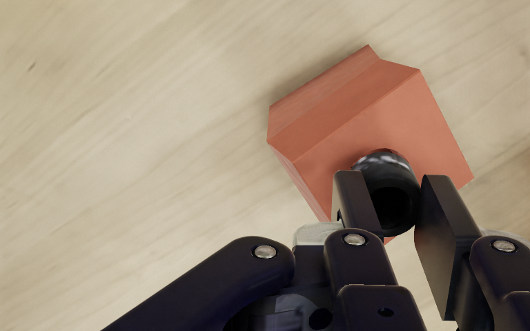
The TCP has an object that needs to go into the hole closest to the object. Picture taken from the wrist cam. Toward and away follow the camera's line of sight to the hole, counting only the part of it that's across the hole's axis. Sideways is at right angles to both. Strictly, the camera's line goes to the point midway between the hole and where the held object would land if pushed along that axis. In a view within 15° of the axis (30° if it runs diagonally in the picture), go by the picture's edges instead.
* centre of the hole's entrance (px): x=378, y=184
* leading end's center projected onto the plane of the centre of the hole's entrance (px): x=369, y=176
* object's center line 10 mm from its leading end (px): x=384, y=197
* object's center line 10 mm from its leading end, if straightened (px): x=396, y=193

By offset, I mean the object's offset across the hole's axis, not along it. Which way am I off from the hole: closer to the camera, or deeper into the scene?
Closer to the camera.

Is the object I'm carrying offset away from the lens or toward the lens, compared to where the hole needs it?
It's offset toward the lens.

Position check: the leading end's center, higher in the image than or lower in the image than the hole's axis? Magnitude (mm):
0.7 mm higher
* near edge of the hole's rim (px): x=351, y=166
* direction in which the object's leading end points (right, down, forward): [0.05, -0.39, 0.92]
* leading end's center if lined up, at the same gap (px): x=389, y=191
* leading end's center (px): x=380, y=183

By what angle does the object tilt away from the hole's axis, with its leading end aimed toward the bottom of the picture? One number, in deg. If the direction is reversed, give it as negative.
-16

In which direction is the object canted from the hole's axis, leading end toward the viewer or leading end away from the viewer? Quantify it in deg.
13° away
